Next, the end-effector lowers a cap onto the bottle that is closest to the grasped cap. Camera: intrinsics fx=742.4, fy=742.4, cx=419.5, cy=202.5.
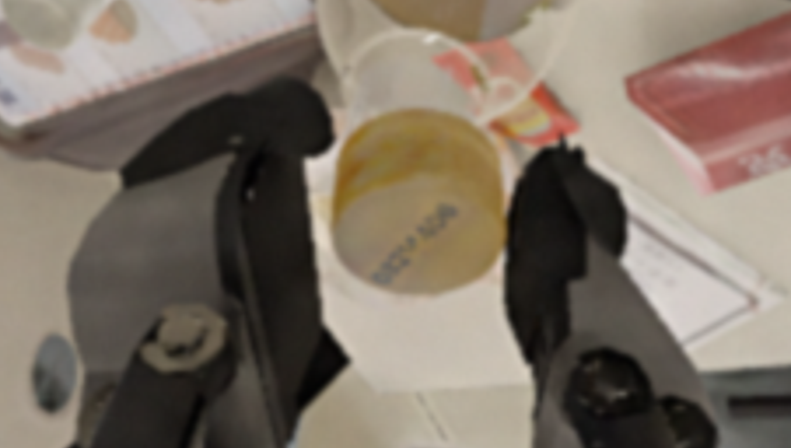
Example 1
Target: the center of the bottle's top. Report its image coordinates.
[403, 150]
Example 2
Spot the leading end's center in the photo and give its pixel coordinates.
[418, 172]
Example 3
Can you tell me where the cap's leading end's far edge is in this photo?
[404, 227]
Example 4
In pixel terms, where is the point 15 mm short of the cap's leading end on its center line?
[418, 235]
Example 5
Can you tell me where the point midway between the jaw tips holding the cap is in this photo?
[419, 176]
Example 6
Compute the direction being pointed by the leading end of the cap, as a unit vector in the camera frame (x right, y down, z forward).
[0.00, -0.71, 0.71]
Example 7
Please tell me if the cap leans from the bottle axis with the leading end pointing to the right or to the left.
left
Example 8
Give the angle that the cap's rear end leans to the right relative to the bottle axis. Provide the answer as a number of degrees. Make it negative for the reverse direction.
9
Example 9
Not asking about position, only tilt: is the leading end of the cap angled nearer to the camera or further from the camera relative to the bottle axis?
further
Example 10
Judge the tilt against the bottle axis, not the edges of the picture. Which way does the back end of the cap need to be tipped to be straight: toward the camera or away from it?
The back end needs to be tipped away from the camera.
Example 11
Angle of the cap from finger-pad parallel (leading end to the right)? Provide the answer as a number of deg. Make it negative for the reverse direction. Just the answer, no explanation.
-1
